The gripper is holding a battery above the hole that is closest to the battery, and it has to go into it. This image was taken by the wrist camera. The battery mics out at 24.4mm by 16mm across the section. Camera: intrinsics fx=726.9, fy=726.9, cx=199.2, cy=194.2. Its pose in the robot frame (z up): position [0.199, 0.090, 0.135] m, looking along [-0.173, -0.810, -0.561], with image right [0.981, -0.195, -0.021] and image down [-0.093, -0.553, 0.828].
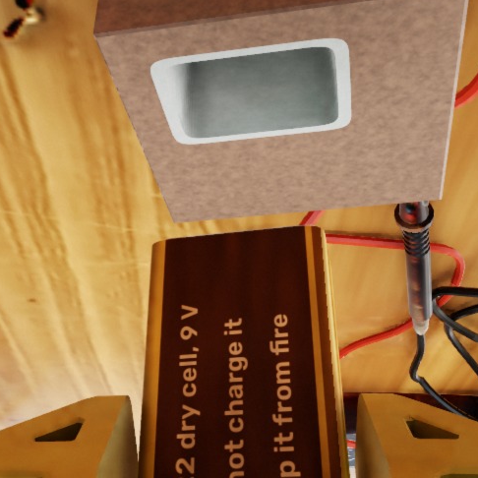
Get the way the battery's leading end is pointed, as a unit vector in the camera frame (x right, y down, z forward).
[0.02, -0.83, 0.55]

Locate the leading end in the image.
(243, 255)

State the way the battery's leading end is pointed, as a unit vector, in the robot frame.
[0.00, 0.01, -1.00]

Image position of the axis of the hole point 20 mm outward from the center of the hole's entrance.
(257, 190)

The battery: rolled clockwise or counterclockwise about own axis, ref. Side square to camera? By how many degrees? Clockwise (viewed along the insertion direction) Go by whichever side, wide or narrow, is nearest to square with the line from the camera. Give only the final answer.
counterclockwise, 10°

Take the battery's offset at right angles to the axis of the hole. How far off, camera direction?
2.6 mm too close to the camera.

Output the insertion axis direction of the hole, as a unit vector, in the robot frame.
[0.00, 0.00, -1.00]

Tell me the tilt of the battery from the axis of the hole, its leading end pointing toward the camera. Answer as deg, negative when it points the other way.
1

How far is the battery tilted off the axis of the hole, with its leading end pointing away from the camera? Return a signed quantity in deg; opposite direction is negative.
-1

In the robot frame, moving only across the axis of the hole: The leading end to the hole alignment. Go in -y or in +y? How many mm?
-y, 2.9 mm

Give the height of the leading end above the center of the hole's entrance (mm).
33.3 mm

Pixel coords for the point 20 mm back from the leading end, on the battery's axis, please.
(245, 390)

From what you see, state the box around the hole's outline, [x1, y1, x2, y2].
[160, 43, 339, 140]

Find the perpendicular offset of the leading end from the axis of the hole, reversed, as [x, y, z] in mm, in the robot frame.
[1.9, -2.9, 0.0]

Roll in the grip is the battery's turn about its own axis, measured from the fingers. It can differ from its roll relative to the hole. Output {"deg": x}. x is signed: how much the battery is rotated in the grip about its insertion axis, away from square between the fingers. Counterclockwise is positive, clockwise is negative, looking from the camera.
{"deg": 9}

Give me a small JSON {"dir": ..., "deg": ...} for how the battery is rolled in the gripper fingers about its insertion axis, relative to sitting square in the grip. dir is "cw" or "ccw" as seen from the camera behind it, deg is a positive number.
{"dir": "ccw", "deg": 9}

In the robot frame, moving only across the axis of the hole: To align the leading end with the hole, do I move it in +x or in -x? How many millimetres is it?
+x, 1.9 mm

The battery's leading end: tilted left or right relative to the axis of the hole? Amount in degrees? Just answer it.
0°

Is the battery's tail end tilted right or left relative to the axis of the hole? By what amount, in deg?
0°

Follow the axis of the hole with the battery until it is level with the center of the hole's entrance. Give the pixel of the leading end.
(241, 86)

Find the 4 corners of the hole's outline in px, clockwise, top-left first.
(160, 66), (334, 43), (339, 123), (186, 140)

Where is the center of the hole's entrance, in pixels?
(254, 96)

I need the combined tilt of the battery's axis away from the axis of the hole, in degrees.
1°
